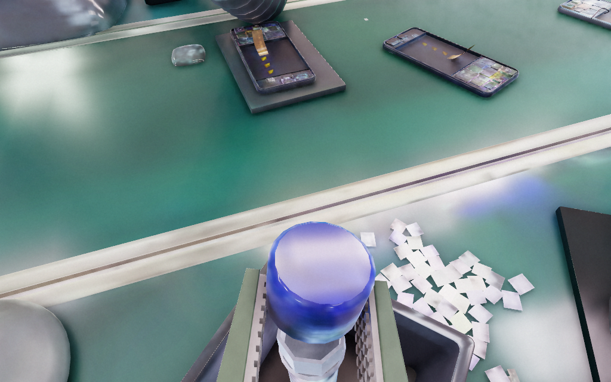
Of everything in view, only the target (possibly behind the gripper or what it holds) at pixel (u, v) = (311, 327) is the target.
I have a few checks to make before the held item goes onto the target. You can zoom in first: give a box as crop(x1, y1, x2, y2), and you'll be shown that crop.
crop(210, 192, 400, 382)
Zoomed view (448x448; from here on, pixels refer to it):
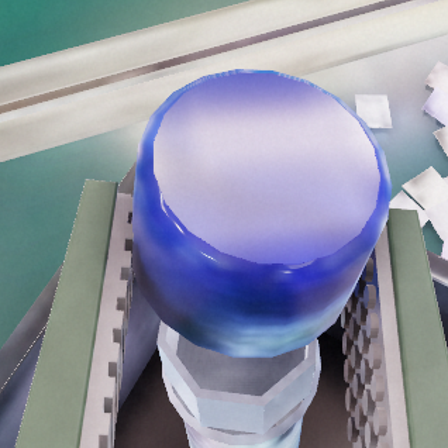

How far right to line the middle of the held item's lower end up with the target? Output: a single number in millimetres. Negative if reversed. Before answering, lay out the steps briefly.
Leading end at (243, 243), target at (239, 319)
Gap along the axis ≈ 26.8 mm
Pushed straight on, it lands at (245, 310)
Its miss has a component of 6.3 px right
Scale that way ≈ 5.78 px/mm
Offset = 6.3 / 5.78 = 1.1 mm
Answer: -1.1

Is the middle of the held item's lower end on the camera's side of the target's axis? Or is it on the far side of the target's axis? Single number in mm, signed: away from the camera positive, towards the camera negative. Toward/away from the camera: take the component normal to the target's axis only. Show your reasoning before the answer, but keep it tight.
Leading end at (243, 243), target at (239, 319)
Gap along the axis ≈ 26.8 mm
Pushed straight on, it lands at (245, 310)
Its miss has a component of 8.9 px away from the camera
Scale that way ≈ 5.79 px/mm
Offset = 8.9 / 5.79 = 1.5 mm
Answer: 1.5

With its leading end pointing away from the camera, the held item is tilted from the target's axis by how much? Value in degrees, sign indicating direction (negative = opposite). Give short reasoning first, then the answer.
Leading end at (243, 243)
20 mm back along its center line: (265, 166)
If it were straight, that would be at (242, 178)
The difference has a component of 12.3 px away from the camera
At about 6.73 px/mm, that's 12.3 / 6.73 = 1.8 mm
Its top leans asin(1.8 / 20) = 5° that way, so its leading end points towards the camera
Answer: -5

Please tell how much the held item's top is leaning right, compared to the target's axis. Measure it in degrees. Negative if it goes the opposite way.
9

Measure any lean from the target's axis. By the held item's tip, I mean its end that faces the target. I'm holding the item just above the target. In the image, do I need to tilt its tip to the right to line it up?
Yes
